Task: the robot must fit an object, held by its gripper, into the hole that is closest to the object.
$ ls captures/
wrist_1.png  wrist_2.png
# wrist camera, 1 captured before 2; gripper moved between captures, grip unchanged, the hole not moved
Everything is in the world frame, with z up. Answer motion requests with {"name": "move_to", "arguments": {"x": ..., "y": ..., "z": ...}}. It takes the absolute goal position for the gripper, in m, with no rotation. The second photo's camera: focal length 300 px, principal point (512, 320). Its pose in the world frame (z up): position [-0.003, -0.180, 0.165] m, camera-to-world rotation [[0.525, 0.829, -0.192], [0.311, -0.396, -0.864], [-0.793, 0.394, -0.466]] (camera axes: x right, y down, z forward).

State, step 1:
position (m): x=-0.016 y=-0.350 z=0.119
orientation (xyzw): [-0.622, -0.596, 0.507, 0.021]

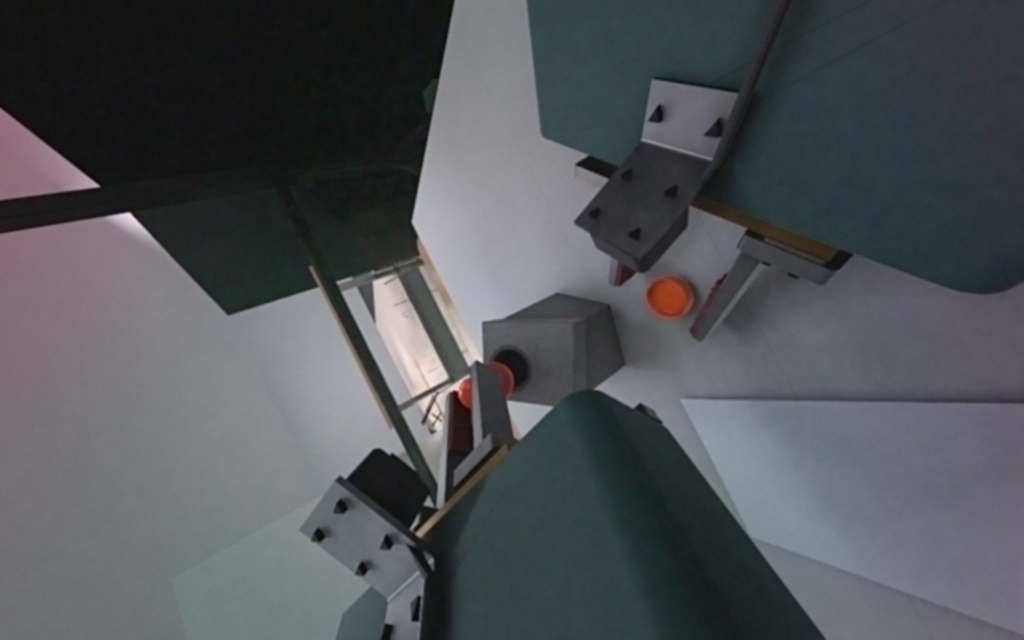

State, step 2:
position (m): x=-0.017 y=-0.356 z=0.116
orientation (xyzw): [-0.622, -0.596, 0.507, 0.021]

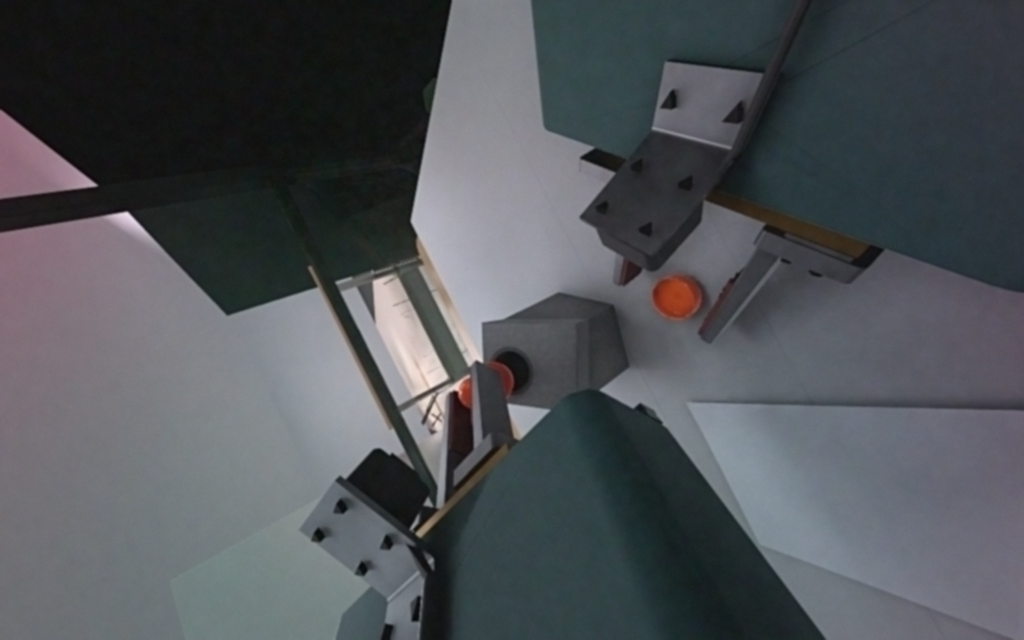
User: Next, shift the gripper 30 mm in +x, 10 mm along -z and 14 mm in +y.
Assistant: {"name": "move_to", "arguments": {"x": 0.013, "y": -0.342, "z": 0.106}}
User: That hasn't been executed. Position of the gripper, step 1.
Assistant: x=-0.016 y=-0.350 z=0.119
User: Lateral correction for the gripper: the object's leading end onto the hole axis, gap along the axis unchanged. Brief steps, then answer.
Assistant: Now at x=-0.017 y=-0.356 z=0.116
Move by x=-0.001 y=0.007 z=-0.006
x: -0.017 - 0.001 = -0.018
y: -0.356 + 0.007 = -0.349
z: 0.116 - 0.006 = 0.110
So: {"name": "move_to", "arguments": {"x": -0.018, "y": -0.349, "z": 0.110}}
